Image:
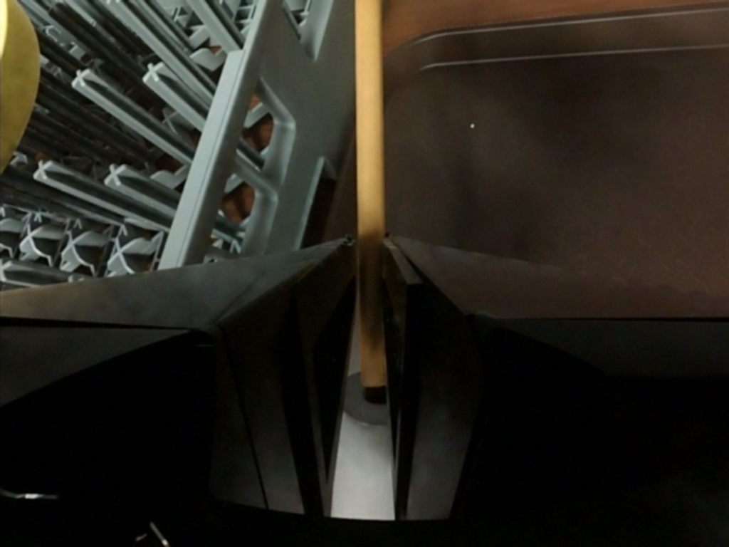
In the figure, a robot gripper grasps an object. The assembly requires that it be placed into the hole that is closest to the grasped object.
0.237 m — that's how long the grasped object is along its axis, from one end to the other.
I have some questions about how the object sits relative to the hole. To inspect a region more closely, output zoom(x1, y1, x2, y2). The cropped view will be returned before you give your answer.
zoom(290, 270, 490, 470)
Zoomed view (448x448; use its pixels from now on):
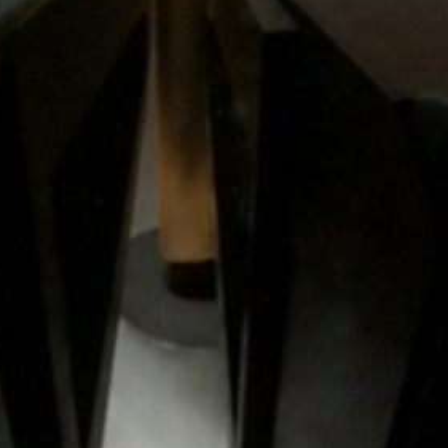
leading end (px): (187, 255)
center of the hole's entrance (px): (199, 278)
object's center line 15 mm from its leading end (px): (185, 136)
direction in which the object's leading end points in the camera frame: [0.01, 1.00, -0.03]
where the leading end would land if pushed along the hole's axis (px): (183, 321)
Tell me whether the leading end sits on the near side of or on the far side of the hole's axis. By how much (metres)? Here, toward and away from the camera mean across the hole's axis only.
0.0091 m to the near side
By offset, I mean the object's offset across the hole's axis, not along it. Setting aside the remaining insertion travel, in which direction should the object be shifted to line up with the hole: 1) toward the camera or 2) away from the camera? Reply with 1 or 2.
2
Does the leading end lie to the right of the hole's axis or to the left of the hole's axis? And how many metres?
0.0018 m left
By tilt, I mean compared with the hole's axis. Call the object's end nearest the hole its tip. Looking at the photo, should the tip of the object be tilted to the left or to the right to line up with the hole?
To the left.
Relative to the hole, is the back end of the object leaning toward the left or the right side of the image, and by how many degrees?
Toward the left side, 4 degrees
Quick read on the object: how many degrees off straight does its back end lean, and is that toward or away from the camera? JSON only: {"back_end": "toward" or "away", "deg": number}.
{"back_end": "away", "deg": 19}
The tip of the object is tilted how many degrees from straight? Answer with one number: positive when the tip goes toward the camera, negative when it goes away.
+19°
